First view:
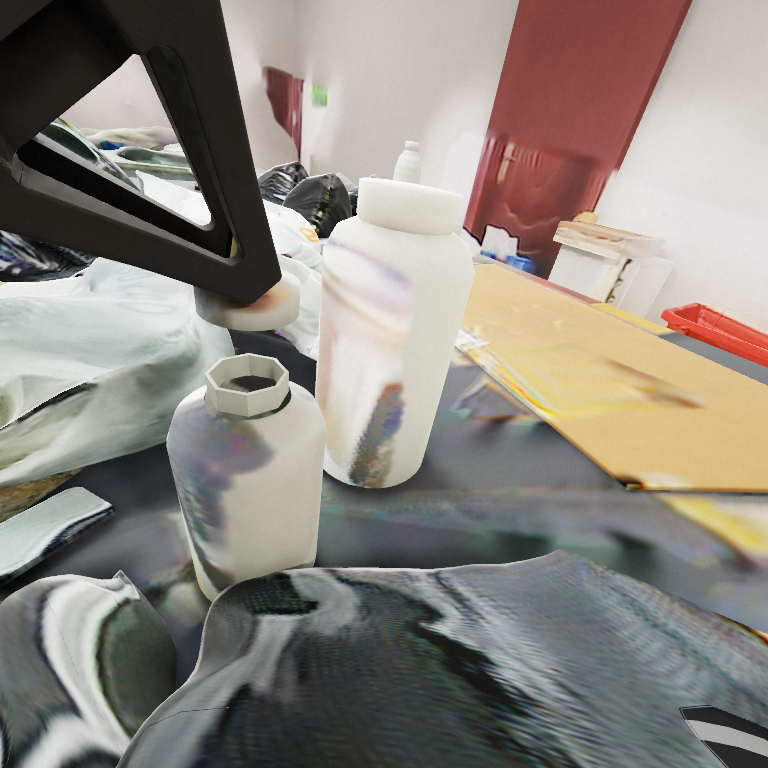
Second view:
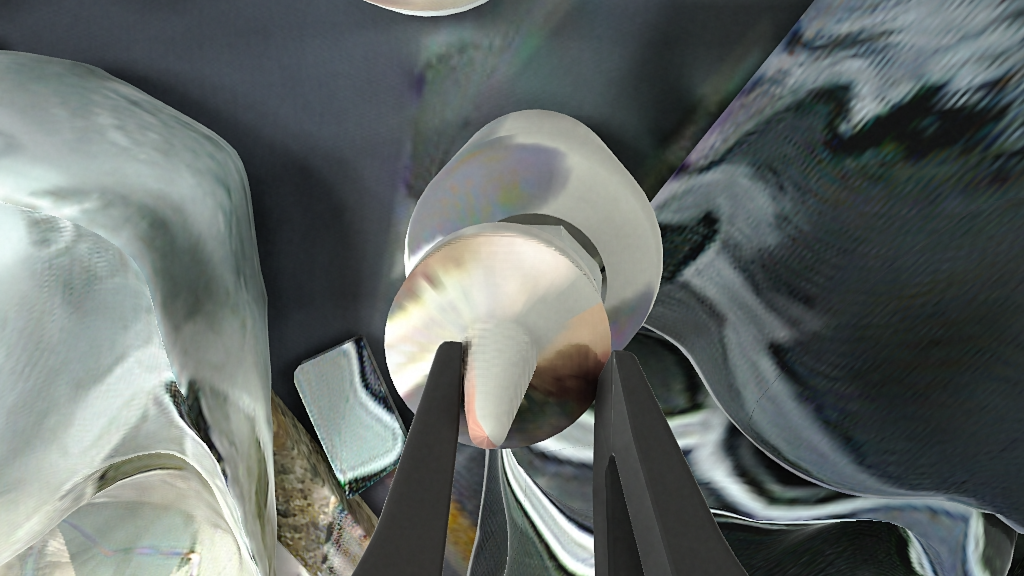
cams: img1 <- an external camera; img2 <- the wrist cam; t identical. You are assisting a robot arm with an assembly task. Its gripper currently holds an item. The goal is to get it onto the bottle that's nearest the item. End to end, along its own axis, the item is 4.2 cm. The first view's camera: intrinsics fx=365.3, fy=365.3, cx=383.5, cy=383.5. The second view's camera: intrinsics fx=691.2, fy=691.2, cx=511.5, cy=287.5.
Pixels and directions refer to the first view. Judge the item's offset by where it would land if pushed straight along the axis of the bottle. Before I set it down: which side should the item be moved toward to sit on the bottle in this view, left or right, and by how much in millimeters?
Left, 2.1 millimeters

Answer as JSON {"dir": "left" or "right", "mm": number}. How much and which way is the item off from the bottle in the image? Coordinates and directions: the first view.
{"dir": "right", "mm": 2.1}

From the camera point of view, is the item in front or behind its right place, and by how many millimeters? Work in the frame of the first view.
Behind, 6.8 mm
